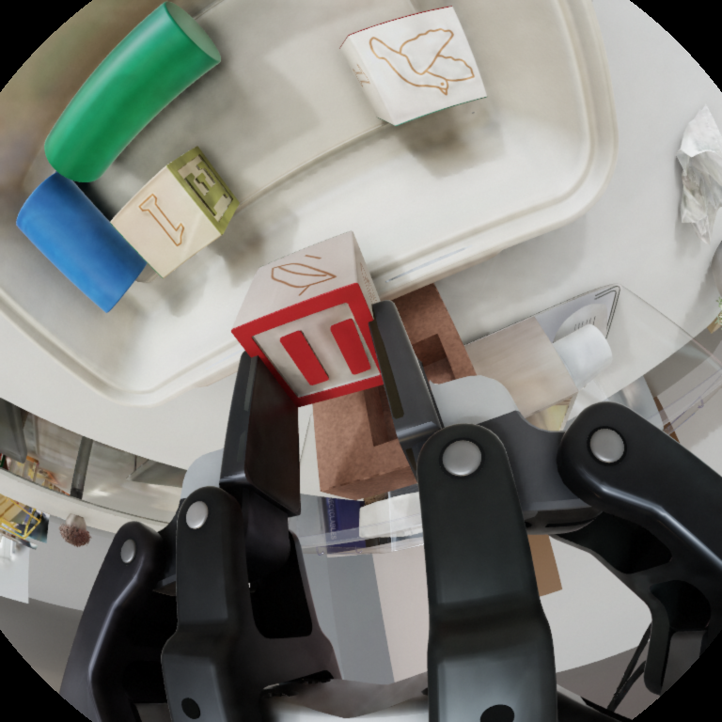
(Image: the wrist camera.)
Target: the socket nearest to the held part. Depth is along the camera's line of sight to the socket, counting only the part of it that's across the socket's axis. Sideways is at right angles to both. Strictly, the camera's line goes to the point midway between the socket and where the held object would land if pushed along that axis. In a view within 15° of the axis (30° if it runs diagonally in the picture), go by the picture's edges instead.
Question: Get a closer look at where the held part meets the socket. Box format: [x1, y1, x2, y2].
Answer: [150, 190, 510, 550]
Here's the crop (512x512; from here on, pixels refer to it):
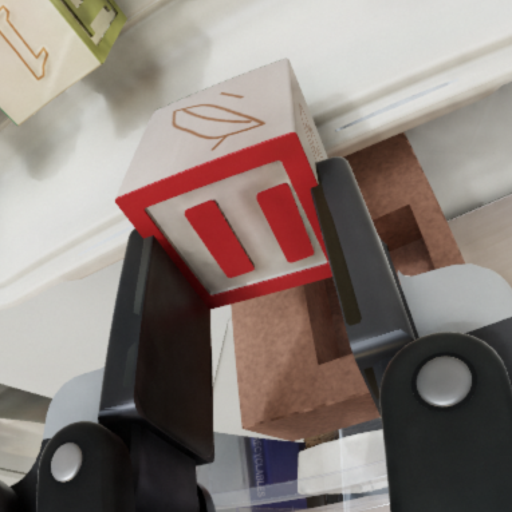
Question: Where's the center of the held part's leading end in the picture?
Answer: (273, 237)
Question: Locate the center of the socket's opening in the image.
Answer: (366, 281)
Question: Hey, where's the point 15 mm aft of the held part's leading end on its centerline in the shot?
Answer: (243, 182)
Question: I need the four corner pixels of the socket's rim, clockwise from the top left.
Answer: (297, 253), (409, 203), (452, 315), (318, 365)
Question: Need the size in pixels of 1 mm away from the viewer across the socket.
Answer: 3.3
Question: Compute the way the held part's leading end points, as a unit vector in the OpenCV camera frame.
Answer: [0.33, 0.67, 0.67]
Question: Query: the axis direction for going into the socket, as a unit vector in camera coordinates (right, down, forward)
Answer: [0.47, 0.48, 0.74]
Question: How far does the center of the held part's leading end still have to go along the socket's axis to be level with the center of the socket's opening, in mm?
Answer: 31.5 mm
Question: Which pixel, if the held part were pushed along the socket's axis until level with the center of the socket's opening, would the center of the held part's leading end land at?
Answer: (335, 297)
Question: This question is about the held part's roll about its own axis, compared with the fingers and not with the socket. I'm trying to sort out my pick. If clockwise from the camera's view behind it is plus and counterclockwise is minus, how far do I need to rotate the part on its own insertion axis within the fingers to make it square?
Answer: -5°
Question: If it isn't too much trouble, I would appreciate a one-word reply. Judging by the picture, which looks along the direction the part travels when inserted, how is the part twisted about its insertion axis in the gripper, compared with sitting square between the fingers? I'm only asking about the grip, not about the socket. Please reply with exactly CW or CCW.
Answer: CW
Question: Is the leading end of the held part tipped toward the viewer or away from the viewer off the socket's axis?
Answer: toward
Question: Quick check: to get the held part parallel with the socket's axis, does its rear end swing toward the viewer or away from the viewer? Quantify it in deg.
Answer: 5° toward
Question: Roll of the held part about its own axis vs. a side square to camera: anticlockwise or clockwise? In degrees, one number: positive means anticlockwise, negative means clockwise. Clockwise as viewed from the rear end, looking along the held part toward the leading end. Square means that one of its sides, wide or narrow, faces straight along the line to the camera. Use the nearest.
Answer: -19
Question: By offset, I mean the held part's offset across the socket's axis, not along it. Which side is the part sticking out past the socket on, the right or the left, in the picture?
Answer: left
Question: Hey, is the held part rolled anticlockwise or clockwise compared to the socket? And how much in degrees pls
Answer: 1° clockwise
